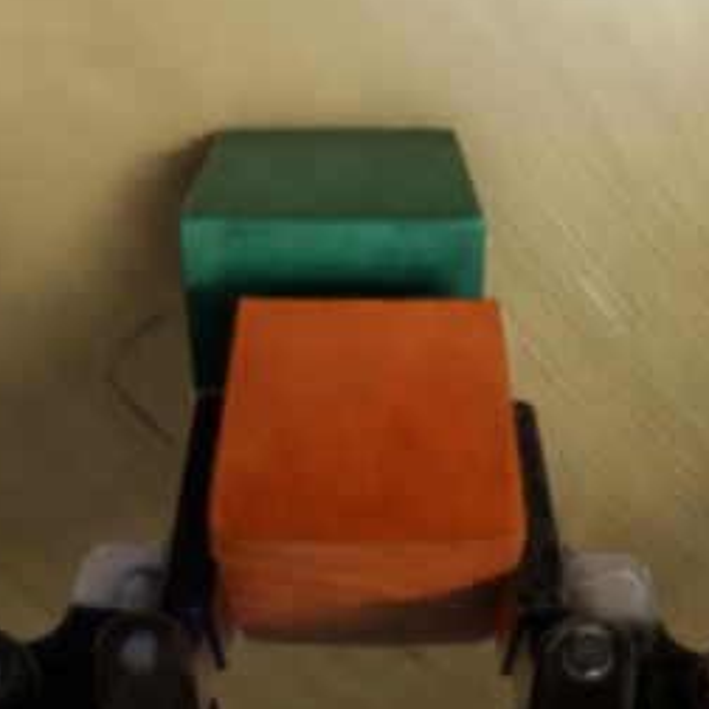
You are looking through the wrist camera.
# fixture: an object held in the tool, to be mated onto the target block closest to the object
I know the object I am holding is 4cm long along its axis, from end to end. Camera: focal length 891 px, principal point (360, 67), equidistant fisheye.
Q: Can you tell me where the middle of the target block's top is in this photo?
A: (334, 353)

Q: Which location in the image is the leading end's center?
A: (369, 377)

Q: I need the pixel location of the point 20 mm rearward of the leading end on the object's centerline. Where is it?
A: (367, 482)

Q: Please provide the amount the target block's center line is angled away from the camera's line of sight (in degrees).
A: 32

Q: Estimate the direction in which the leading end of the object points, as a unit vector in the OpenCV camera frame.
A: [0.02, -0.54, 0.84]

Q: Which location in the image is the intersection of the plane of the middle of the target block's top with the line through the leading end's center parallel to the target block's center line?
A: (369, 352)

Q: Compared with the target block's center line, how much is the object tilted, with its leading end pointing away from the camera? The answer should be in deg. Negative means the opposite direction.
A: -19

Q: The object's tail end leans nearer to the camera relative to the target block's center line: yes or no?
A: no

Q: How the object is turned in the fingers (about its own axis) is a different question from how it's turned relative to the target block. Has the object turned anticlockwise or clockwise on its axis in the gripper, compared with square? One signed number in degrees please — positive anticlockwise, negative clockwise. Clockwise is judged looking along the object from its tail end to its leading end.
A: 1

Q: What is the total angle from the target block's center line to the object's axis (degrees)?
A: 19
